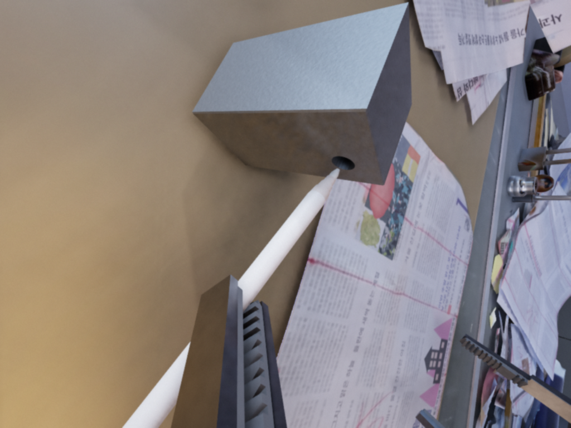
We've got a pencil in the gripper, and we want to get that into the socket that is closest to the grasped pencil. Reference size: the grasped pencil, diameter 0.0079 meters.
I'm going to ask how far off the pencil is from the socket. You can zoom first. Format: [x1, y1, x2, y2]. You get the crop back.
[270, 140, 390, 260]
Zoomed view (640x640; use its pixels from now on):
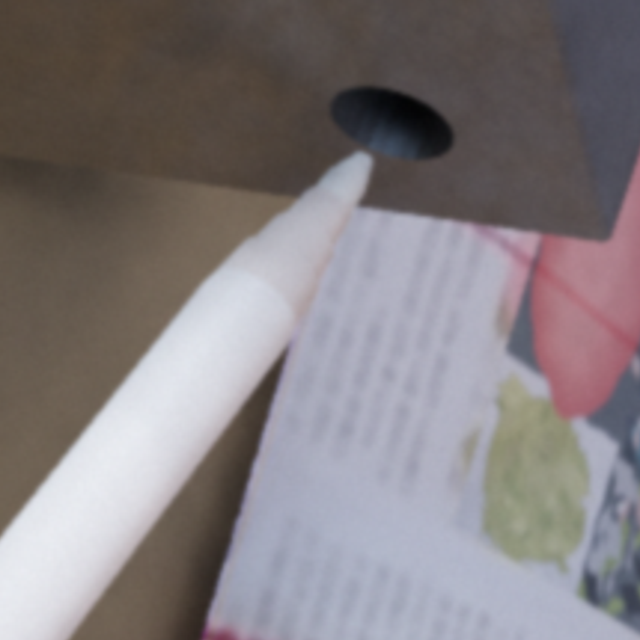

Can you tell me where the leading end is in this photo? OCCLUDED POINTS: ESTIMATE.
[366, 156]

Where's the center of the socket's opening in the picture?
[391, 124]

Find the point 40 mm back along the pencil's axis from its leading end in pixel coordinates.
[77, 531]

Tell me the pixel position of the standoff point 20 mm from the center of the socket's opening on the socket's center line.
[303, 345]

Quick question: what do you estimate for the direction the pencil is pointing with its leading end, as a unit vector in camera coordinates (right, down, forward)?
[0.58, -0.73, 0.36]

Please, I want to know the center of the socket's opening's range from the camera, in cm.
11.0 cm

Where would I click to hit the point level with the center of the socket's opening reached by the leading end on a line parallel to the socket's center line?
[374, 136]

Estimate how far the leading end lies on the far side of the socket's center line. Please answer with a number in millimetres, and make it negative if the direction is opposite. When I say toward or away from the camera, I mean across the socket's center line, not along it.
+2.8

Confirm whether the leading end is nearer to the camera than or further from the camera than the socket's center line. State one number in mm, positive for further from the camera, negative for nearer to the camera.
+2.8

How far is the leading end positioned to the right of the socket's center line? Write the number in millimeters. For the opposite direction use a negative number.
-0.9

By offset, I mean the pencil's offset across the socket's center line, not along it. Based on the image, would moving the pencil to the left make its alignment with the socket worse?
Yes

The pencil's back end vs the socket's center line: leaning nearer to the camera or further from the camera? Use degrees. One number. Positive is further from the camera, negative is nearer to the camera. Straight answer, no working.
-10

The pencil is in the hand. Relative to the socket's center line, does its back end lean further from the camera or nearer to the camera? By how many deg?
nearer, 10°

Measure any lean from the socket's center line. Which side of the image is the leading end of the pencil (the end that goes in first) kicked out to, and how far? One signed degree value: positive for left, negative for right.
-13°
